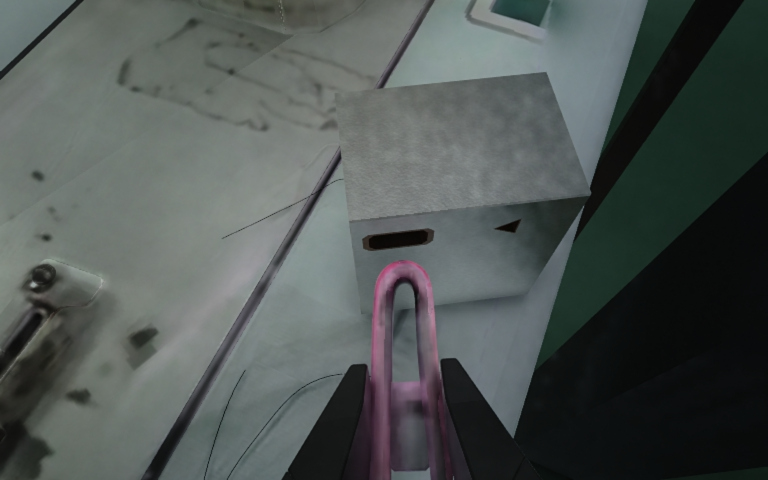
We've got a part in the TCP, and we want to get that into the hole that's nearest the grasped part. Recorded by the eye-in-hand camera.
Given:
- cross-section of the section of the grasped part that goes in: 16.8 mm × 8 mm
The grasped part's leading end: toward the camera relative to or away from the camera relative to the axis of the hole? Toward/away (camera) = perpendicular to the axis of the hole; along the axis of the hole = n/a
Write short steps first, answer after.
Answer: Leading end at [402, 264], hole at [398, 240]
Gap along the axis ≈ 8.6 mm
Pushed straight in, it lands at [398, 237]
Its miss has a component of 2.4 px toward the camera
Scale that way ≈ 1.56 px/mm
Offset = 2.4 / 1.56 = 1.5 mm
Answer: Toward
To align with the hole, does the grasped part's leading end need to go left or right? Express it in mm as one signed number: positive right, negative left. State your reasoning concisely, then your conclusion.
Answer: Leading end at [402, 264], hole at [398, 240]
Gap along the axis ≈ 8.6 mm
Pushed straight in, it lands at [398, 237]
Its miss has a component of 0.5 px right
Scale that way ≈ 3.41 px/mm
Offset = 0.5 / 3.41 = 0.1 mm
Answer: -0.1
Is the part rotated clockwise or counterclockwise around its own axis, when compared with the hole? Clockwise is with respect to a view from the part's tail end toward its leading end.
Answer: Counterclockwise
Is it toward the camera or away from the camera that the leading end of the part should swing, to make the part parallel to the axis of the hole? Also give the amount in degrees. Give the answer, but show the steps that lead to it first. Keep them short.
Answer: If it were straight, the part would be seen about 66° from end-on
It's seen about 62° from end-on
Its tail end leans 66 - 62 = 4° toward the camera, so its leading end points away from the camera
Answer: Toward, 4 degrees
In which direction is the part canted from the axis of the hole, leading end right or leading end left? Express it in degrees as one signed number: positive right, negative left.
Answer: 6
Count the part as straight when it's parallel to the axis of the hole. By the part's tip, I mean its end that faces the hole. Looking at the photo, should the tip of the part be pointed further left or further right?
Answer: It should be pointed further left.
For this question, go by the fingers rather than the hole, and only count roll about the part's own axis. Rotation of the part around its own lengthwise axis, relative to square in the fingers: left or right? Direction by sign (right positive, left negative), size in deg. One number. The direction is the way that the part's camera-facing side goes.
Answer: -1
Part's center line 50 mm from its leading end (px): [409, 451]
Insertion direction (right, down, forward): [-0.13, -0.88, 0.46]
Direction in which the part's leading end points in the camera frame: [-0.02, -0.86, 0.51]
